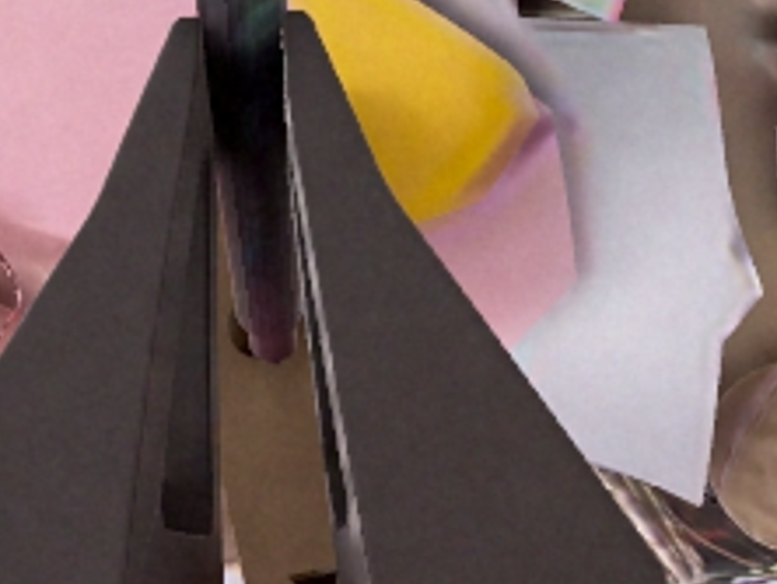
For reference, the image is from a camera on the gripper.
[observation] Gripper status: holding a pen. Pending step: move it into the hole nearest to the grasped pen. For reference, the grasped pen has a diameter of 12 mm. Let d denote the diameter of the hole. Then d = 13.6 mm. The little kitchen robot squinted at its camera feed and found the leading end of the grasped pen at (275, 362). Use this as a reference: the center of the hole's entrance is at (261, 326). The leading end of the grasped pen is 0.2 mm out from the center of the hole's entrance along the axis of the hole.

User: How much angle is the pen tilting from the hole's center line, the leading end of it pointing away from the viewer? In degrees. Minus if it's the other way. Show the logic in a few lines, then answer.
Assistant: If it were straight, the pen would be seen about 18° from end-on
It's seen about 32° from end-on
Its tail end leans 32 - 18 = 14° away from the viewer, so its leading end points toward the viewer
So: -14

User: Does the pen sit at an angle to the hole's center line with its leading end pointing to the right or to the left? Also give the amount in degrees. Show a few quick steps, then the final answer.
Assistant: Leading end at (275, 362)
50 mm back along its center line: (256, 183)
If it were straight, that would be at (278, 249)
The difference has a component of 22.6 px to the left
At about 7.02 px/mm, that's 22.6 / 7.02 = 3.2 mm
Its tail end leans asin(3.2 / 50) = 4° that way, so its leading end points to the right
So: Right, 4°

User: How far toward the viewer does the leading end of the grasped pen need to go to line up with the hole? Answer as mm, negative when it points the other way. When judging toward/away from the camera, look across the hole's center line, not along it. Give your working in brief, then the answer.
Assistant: Leading end at (275, 362), hole at (261, 326)
Gap along the axis ≈ 0.2 mm
Pushed straight in, it lands at (275, 362)
Its miss has a component of 36.2 px toward the viewer
Scale that way ≈ 4.78 px/mm
Offset = 36.2 / 4.78 = 7.6 mm
So: -7.6

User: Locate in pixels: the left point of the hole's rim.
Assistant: (226, 326)

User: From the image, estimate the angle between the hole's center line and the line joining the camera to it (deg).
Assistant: 21°

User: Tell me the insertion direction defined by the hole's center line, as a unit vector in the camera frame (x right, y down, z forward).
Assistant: [-0.06, 0.53, 0.84]

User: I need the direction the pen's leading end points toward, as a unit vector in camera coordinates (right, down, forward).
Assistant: [0.01, 0.71, 0.70]

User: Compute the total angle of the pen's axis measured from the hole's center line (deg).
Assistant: 14°
